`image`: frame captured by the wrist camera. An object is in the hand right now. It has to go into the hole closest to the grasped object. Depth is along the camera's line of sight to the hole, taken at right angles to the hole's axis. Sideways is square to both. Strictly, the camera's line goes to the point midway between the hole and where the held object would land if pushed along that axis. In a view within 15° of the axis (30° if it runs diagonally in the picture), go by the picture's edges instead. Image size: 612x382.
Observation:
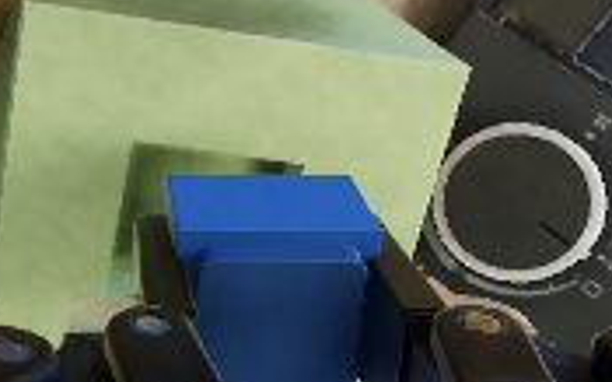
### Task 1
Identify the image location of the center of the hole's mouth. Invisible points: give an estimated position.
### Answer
(201, 232)
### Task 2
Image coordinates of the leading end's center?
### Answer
(251, 253)
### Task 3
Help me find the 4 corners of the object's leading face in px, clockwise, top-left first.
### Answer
(166, 173), (351, 174), (328, 327), (158, 327)
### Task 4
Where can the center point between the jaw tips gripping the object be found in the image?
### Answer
(251, 264)
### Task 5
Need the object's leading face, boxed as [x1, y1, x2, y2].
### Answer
[158, 173, 351, 327]
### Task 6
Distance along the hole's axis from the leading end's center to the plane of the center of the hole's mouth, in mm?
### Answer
25.7 mm
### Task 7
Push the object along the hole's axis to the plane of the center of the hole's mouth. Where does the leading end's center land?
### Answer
(229, 198)
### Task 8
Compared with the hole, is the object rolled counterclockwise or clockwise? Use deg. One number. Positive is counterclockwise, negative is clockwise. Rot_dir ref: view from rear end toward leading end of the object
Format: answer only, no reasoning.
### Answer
8.2
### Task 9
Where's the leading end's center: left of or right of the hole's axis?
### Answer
right
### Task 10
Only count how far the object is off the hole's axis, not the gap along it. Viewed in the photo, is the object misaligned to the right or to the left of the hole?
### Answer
Right
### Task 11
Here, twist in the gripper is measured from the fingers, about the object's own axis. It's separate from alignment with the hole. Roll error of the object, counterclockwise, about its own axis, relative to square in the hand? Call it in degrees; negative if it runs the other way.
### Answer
-0.4
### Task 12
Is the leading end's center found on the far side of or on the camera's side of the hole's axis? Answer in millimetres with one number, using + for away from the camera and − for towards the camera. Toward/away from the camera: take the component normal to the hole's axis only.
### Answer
-5.3
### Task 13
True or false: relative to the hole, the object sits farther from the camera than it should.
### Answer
False
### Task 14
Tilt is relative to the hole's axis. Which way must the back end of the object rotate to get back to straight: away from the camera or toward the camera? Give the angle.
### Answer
Toward the camera, 4.7°
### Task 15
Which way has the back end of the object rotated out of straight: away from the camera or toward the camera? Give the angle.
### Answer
Away from the camera, 4.7°
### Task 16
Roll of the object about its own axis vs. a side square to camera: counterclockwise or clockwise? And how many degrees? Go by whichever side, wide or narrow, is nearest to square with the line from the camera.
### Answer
clockwise, 20.0 deg
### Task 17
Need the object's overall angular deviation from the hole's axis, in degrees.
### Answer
5.0 deg
